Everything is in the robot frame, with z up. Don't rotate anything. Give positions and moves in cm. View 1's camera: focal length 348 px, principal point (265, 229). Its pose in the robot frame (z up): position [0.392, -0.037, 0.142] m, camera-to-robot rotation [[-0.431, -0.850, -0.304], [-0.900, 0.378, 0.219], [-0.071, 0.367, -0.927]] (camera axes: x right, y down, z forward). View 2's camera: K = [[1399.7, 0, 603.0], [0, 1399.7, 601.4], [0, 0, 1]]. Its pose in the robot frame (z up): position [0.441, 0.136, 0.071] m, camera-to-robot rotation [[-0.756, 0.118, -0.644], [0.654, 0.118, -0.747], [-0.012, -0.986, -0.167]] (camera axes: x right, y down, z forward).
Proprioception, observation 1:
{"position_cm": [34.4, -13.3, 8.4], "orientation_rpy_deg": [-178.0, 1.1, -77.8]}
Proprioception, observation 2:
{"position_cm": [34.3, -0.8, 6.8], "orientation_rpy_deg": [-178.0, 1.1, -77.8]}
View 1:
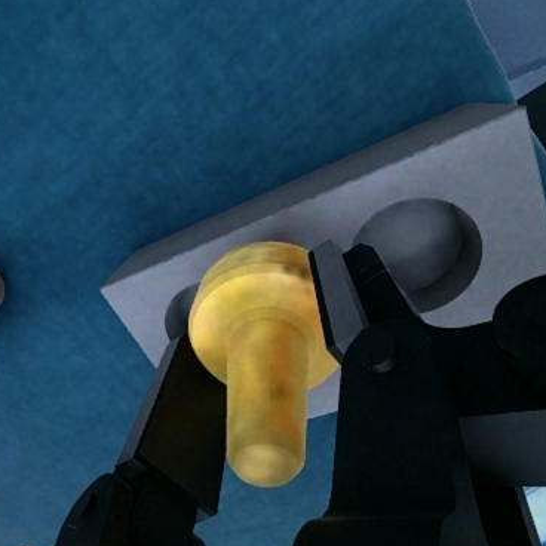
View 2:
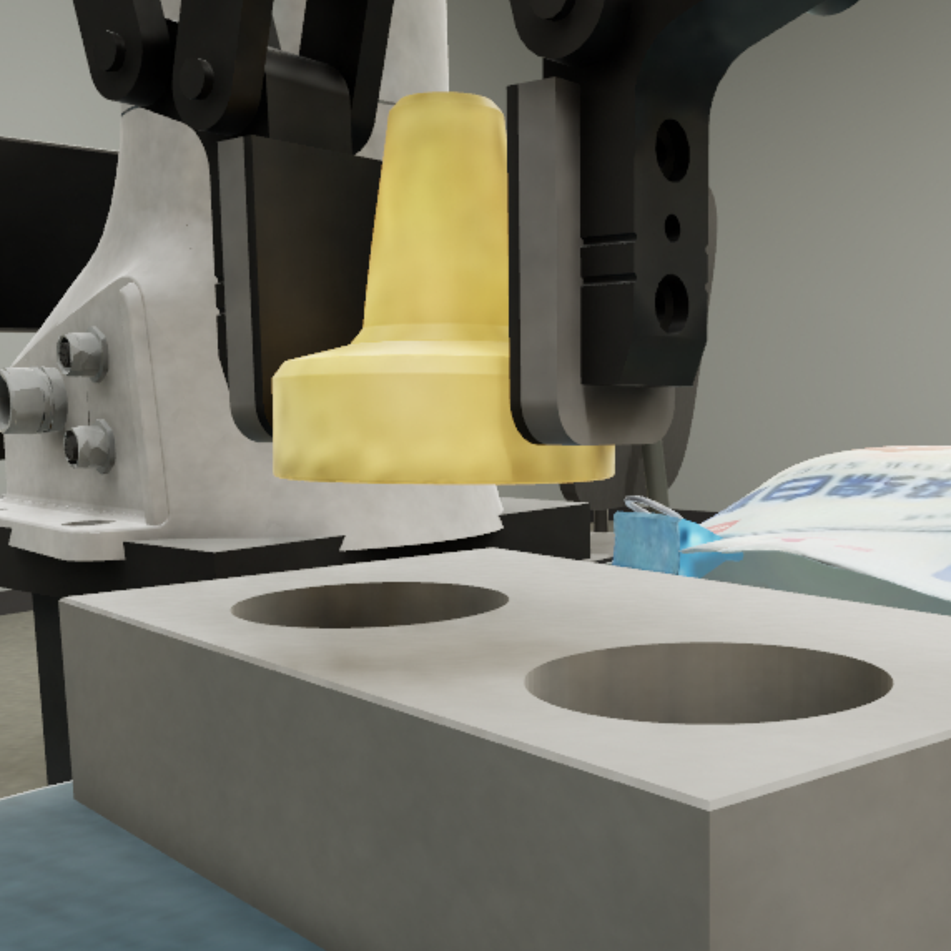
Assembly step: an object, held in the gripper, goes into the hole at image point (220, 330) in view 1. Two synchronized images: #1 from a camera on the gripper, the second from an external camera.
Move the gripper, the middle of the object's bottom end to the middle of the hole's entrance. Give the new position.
[32.7, 2.2, 4.5]

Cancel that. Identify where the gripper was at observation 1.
[34.4, -13.3, 8.4]

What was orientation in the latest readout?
[-178.0, 1.1, -77.8]
